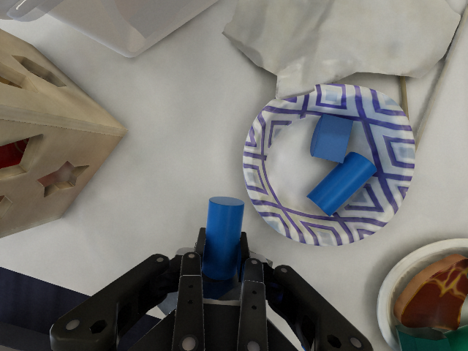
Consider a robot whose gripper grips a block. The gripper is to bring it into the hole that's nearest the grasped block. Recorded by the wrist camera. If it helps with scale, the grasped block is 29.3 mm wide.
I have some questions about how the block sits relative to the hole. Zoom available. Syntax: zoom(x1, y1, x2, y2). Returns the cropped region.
zoom(160, 180, 290, 310)
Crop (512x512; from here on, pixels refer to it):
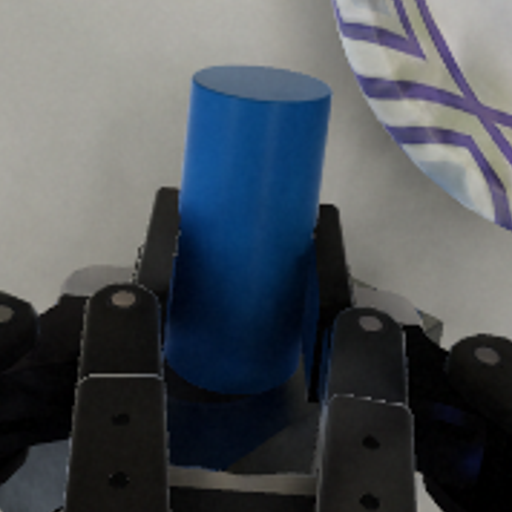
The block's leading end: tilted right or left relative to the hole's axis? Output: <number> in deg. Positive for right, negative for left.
1
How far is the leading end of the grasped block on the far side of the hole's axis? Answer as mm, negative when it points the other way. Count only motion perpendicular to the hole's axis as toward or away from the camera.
-0.4
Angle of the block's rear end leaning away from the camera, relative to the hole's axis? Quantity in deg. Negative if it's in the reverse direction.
0
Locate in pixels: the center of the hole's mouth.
[205, 358]
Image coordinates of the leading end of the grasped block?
[232, 352]
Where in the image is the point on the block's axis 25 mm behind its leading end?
[244, 242]
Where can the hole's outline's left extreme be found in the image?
[136, 351]
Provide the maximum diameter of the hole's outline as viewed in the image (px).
140
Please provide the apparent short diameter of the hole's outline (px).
83
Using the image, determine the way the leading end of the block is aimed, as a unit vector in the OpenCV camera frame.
[-0.11, 0.99, 0.12]
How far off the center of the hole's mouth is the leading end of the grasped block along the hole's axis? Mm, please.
2.4 mm
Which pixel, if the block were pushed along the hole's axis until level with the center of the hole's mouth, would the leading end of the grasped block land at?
[231, 362]
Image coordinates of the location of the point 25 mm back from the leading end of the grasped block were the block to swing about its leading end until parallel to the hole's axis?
[245, 242]
